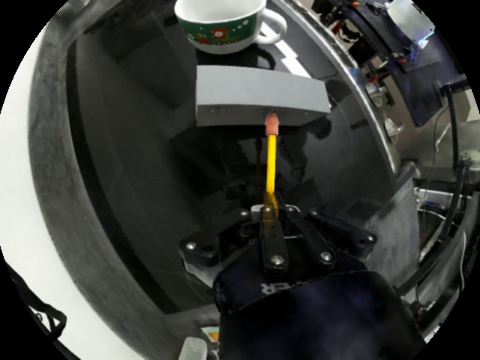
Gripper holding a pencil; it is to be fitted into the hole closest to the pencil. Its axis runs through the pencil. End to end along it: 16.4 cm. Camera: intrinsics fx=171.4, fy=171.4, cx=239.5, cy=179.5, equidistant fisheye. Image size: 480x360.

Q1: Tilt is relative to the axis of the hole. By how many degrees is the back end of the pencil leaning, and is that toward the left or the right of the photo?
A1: 7°, toward the left.
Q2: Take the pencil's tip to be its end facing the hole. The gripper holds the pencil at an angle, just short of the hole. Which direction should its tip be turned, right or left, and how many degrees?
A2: Left, 7 degrees
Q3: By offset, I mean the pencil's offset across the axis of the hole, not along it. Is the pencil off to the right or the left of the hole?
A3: It's off to the right.
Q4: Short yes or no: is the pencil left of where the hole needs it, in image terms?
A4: No
